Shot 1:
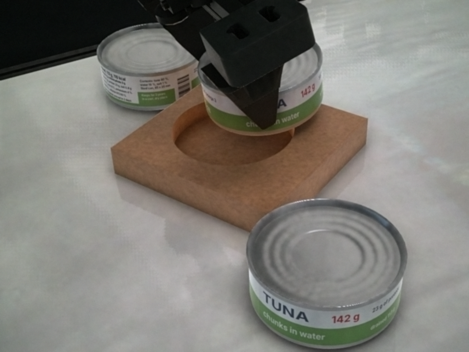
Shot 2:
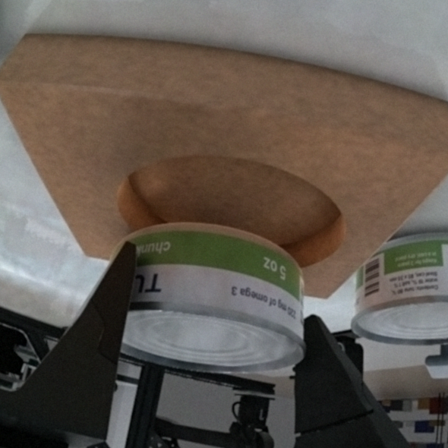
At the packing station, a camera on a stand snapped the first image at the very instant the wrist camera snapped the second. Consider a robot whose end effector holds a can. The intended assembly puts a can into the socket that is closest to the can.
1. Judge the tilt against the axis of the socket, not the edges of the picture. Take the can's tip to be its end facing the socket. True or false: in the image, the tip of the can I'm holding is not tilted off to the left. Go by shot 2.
False

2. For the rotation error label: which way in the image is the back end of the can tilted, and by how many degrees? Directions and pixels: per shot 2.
Right, 2.9°

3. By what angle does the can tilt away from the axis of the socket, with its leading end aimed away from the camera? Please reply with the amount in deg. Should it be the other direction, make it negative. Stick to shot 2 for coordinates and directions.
5.3

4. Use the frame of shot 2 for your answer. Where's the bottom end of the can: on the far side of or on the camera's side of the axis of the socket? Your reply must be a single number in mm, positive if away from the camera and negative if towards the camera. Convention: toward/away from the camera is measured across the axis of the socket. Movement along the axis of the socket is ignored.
31.4

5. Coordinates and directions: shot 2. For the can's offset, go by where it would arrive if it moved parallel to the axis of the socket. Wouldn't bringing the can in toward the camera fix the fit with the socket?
Yes

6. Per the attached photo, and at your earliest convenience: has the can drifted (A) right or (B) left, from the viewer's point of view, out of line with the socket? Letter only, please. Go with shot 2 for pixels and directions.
B

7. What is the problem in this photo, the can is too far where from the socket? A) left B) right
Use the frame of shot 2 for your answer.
A

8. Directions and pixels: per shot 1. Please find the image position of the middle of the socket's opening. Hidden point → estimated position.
(232, 128)

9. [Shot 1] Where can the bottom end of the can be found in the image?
(264, 102)

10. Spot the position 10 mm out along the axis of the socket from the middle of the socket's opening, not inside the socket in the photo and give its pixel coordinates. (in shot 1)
(232, 116)

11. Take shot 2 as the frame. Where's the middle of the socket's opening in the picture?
(228, 227)

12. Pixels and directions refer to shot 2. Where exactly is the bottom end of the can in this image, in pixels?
(206, 271)

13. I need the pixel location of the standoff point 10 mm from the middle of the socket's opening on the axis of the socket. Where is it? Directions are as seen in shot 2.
(224, 252)

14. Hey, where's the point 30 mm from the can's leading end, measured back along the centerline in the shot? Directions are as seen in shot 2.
(198, 338)

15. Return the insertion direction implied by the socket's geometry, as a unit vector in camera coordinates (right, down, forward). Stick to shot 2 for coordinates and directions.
[0.16, -0.88, 0.45]

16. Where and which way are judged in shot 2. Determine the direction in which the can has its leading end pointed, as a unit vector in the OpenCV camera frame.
[0.10, -0.84, 0.53]

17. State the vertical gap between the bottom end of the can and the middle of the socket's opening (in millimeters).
6.8 mm

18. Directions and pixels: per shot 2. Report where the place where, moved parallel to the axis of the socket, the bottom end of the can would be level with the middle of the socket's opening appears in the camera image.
(209, 257)

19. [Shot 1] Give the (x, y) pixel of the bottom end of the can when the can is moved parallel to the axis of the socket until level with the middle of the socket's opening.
(265, 110)

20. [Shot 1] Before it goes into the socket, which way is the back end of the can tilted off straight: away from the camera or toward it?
The back end is tilted 2.5° toward the camera.
